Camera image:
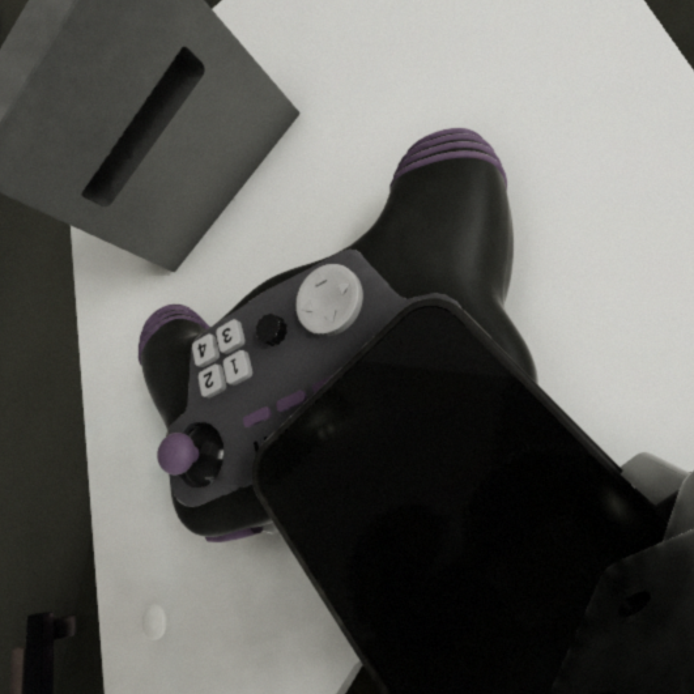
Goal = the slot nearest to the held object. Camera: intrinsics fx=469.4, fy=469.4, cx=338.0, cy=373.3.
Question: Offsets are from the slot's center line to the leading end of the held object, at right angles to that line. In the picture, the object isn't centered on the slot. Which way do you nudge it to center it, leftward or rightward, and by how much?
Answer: Rightward, 1.6 mm
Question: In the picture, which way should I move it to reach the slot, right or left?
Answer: right
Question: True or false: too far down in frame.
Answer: False
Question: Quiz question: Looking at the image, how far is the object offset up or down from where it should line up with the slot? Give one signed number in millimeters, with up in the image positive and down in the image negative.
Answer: +2.6 mm
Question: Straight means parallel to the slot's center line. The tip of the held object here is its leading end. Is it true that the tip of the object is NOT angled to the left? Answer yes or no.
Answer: no
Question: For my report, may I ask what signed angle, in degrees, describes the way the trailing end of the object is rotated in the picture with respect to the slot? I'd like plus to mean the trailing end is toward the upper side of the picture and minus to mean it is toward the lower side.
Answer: -6°
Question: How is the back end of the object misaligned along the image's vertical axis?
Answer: Tilted down
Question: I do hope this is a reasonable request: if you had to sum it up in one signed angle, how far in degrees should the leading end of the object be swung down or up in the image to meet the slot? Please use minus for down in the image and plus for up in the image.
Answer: -6°
